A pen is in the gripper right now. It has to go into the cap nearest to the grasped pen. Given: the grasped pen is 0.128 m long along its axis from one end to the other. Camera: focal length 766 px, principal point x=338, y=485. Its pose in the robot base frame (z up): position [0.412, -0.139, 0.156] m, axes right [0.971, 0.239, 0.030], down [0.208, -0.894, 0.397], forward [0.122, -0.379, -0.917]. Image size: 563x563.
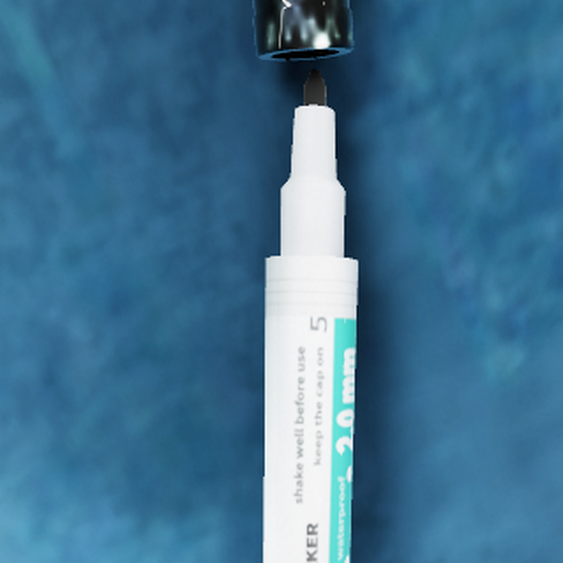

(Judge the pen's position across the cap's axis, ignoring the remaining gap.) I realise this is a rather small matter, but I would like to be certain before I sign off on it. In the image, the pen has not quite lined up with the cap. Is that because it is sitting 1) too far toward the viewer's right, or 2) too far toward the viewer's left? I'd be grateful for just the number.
1

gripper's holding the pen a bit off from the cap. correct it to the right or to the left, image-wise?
to the left

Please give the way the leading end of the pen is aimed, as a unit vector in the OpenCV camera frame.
[0.02, -0.98, -0.17]

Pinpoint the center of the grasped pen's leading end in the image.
x=315, y=70

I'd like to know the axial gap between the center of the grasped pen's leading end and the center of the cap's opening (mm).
2.4 mm

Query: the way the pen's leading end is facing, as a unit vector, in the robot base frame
[-0.20, 0.95, -0.23]

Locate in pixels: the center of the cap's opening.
x=305, y=54

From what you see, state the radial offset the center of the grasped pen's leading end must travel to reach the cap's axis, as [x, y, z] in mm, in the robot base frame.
[-1.5, -0.5, 1.8]

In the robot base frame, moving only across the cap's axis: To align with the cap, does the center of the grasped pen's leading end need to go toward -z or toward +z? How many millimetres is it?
Can't tell exactly from this view: somewhere between 6.0 mm -z and 5.0 mm +z. A closer look or another angle would help.

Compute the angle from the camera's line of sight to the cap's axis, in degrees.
84°

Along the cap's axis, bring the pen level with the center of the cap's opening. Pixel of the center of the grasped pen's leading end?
x=314, y=55

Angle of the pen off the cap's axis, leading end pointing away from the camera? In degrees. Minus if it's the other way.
13

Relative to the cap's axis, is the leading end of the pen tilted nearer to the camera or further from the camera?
further

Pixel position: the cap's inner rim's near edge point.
x=304, y=50

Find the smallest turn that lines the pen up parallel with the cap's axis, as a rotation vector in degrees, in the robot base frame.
[13, 4, 6]

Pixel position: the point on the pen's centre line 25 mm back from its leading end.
x=312, y=222

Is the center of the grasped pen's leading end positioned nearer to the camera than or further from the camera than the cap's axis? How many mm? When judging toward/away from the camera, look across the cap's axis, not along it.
Unclear from this view: somewhere between 1.0 mm nearer and 10.0 mm further. I'd look again from closer, or from another side.
